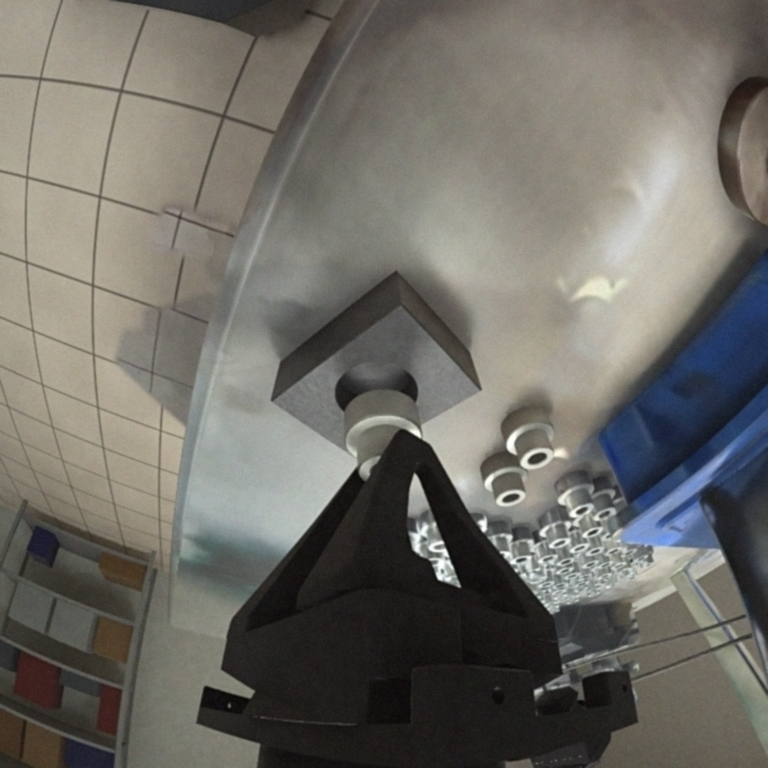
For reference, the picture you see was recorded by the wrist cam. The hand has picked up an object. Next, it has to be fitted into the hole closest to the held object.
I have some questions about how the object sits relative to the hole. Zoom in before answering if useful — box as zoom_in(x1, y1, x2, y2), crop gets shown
zoom_in(300, 300, 480, 480)
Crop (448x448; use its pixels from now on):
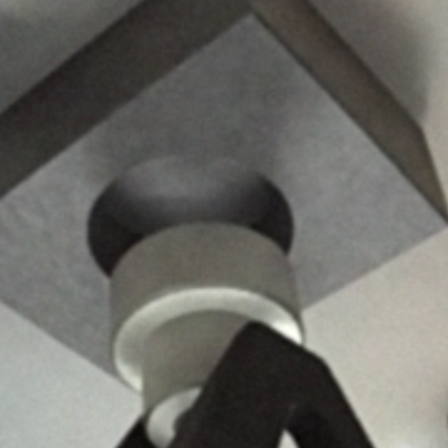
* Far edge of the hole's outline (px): (193, 305)

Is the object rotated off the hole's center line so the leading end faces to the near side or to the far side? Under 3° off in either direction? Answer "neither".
neither
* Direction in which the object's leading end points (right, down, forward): [-0.07, -0.67, 0.74]

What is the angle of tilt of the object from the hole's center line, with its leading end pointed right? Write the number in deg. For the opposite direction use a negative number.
-2

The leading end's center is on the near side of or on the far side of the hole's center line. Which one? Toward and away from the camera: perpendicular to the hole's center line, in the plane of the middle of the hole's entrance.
Far side

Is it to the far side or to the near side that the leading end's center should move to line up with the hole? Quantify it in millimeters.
2.3 mm to the near side
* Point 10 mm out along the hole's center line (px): (192, 280)
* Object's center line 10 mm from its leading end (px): (206, 339)
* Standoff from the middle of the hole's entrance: 10.3 mm
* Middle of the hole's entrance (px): (190, 235)
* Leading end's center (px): (202, 290)
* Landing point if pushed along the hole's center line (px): (200, 245)
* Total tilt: 2°
